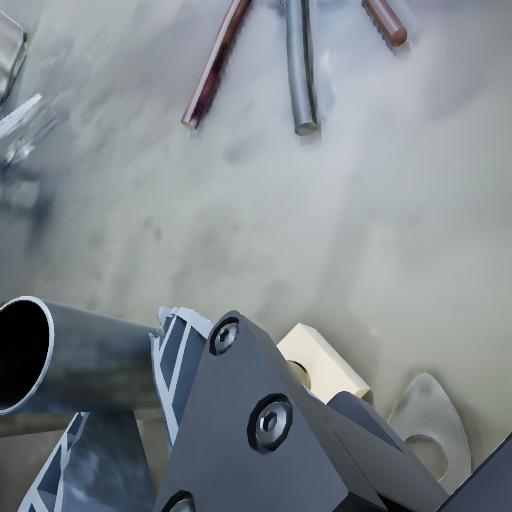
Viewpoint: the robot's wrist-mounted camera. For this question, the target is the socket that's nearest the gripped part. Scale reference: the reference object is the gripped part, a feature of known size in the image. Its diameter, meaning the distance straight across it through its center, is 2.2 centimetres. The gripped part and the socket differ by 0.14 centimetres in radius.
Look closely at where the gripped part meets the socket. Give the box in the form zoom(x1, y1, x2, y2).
zoom(250, 320, 350, 420)
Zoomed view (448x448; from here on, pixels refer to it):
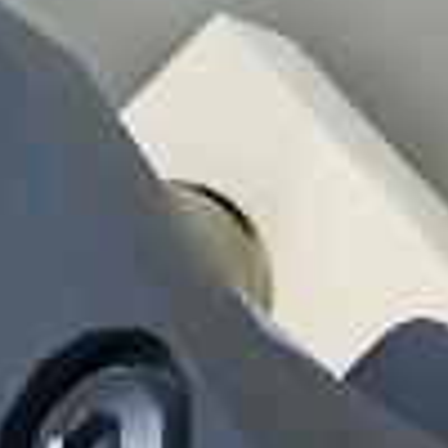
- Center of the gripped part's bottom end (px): (169, 283)
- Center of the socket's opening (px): (175, 285)
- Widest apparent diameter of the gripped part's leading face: 194 px
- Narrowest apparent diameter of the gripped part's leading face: 174 px
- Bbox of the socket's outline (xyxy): [80, 179, 273, 395]
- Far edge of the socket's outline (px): (80, 287)
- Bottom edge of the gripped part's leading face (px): (172, 381)
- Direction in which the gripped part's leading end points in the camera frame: [0.40, 0.32, 0.86]
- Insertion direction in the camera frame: [0.43, 0.27, 0.86]
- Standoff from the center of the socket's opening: 2.7 mm
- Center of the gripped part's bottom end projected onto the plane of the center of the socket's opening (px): (177, 282)
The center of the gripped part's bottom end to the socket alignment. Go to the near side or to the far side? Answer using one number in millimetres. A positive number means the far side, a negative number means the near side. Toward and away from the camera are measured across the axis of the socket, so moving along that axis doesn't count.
0.3
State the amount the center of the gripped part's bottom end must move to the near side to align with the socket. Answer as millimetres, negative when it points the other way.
-0.3
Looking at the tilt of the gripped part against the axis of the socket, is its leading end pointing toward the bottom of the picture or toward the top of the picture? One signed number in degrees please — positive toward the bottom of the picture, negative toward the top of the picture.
2.4
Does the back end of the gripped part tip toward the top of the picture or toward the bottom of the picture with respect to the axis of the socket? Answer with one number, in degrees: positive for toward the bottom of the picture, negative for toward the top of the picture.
-2.4
